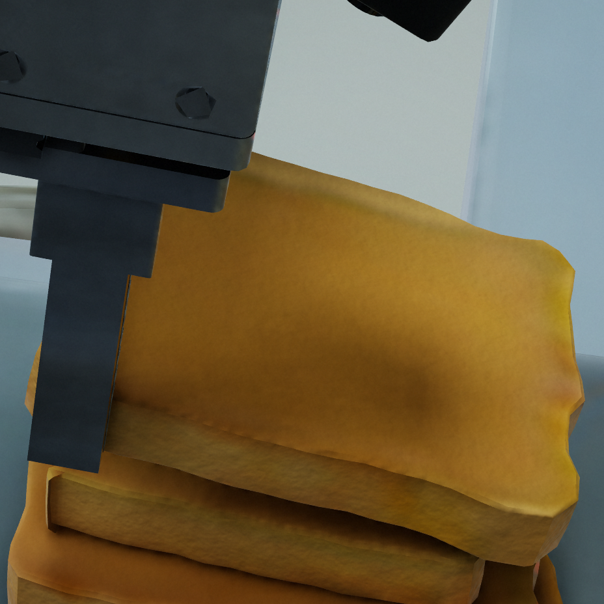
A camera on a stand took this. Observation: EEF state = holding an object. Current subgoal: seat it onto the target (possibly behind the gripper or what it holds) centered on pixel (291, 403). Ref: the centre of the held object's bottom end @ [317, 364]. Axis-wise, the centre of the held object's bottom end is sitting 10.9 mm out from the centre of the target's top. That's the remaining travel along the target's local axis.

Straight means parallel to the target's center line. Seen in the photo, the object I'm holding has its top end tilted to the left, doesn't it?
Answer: No

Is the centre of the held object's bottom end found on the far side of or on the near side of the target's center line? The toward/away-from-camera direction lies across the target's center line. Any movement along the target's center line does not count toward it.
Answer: Near side

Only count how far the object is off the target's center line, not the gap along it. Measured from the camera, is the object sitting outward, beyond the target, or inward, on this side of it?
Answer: Inward

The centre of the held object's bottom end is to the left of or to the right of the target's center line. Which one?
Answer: Right

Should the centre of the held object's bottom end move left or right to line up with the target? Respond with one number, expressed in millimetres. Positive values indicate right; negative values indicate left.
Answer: -3.8
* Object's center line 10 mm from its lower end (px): [331, 323]
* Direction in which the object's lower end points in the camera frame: [-0.25, 0.74, 0.63]
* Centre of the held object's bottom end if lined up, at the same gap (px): [296, 357]
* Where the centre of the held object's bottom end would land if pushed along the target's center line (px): [312, 410]
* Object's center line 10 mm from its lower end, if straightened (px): [322, 321]
